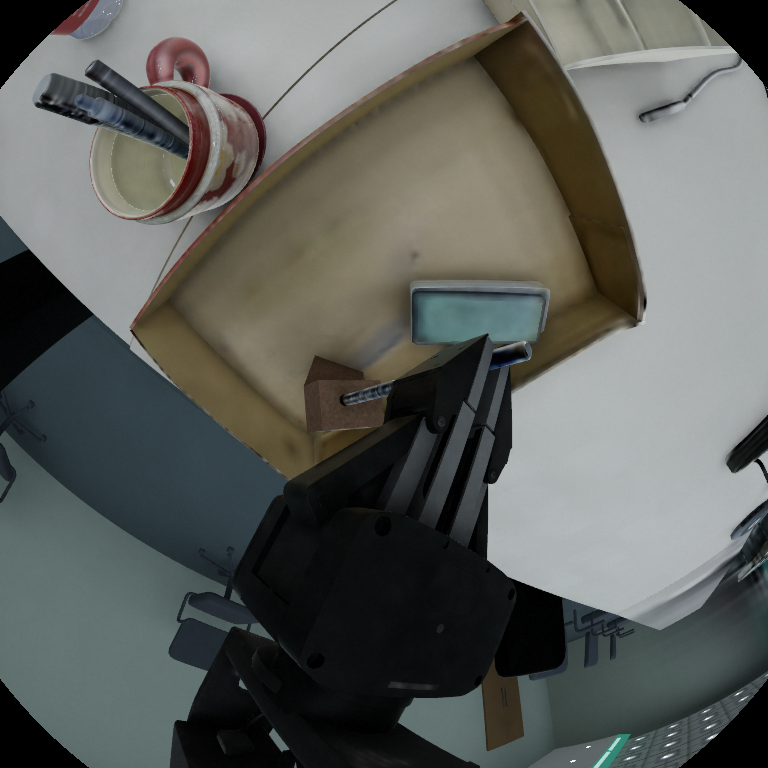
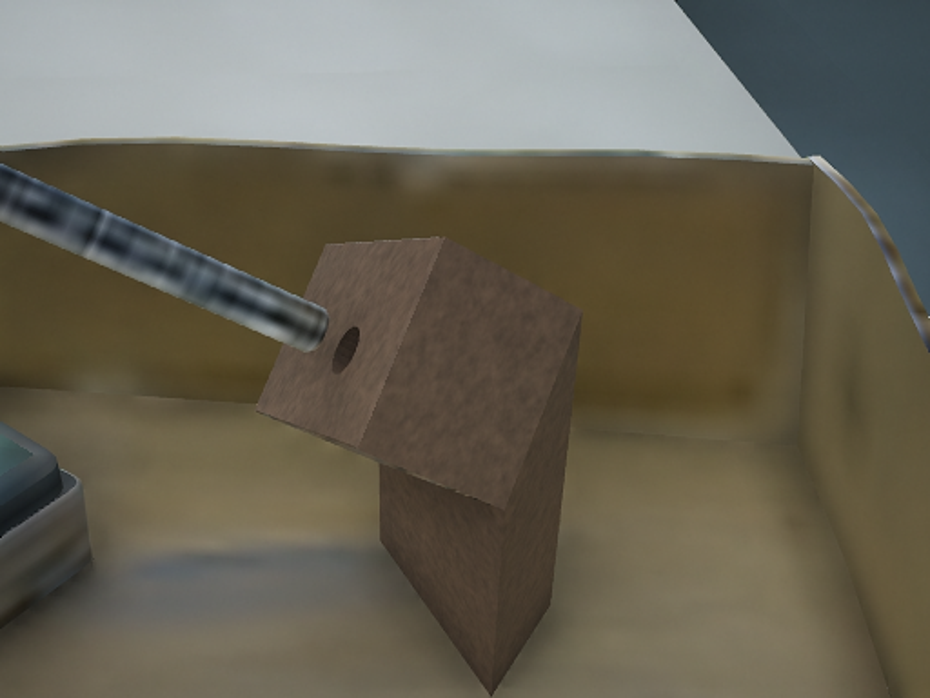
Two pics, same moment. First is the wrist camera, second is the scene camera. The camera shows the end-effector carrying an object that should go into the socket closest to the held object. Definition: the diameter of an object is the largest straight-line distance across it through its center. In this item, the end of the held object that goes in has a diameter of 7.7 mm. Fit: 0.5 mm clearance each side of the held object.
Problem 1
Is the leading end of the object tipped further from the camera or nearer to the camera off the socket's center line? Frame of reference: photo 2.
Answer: nearer
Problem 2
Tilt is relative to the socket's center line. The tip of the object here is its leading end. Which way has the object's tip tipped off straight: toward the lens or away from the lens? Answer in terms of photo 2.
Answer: Toward the lens, by 4°.
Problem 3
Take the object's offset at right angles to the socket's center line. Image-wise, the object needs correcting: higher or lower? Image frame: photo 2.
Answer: Lower
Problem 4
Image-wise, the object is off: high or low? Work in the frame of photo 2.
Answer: High
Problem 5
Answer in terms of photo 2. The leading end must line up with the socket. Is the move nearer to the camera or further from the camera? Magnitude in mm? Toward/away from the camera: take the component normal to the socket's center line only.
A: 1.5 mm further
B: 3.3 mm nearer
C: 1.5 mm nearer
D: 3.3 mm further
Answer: A
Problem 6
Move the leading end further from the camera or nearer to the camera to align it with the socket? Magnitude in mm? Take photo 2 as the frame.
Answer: further, 1.5 mm
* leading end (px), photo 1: [347, 400]
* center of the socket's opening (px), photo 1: [344, 400]
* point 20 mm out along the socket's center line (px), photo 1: [359, 395]
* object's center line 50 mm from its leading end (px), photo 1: [393, 387]
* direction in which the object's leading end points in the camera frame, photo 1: [-0.62, 0.19, 0.76]
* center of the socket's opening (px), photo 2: [345, 350]
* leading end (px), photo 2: [320, 332]
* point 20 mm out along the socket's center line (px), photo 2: [238, 301]
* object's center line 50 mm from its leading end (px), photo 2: [18, 200]
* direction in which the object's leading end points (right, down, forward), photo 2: [0.84, 0.38, 0.38]
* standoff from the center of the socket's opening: 5.8 mm
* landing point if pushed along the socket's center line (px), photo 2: [350, 346]
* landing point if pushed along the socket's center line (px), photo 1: [343, 401]
